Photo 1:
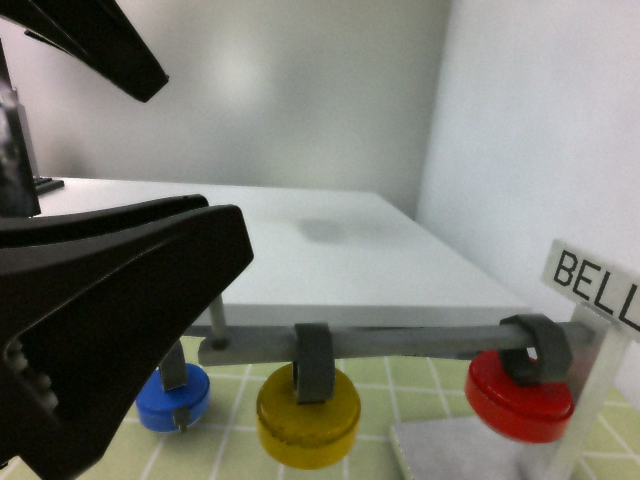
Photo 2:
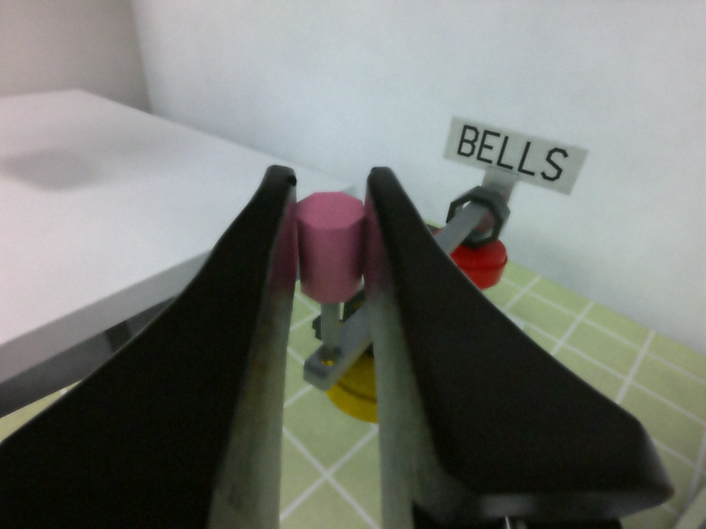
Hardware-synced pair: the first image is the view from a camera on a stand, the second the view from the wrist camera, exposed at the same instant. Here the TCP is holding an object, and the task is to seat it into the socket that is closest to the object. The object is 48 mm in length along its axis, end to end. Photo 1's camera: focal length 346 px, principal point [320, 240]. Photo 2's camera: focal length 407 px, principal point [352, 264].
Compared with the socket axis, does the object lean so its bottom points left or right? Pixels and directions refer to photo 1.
right
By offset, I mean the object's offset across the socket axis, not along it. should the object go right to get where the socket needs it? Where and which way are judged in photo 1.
no
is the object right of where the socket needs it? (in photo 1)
yes
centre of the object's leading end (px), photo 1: [221, 339]
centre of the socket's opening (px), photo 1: [220, 344]
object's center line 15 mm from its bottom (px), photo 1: [216, 306]
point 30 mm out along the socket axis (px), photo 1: [216, 275]
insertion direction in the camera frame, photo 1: [-0.06, 0.93, 0.35]
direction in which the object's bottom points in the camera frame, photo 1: [0.03, 0.93, 0.36]
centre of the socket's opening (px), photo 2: [329, 355]
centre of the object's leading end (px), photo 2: [330, 348]
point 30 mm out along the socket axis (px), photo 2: [336, 273]
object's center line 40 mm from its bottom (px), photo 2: [330, 238]
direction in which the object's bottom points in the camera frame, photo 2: [-0.04, 0.77, 0.64]
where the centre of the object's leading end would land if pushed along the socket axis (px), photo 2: [329, 353]
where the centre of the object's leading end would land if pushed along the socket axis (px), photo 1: [221, 343]
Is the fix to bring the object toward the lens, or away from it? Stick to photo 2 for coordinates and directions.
Toward the lens, 0.7 mm.
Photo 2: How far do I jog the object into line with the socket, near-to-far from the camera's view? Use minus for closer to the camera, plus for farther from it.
-0.7 mm
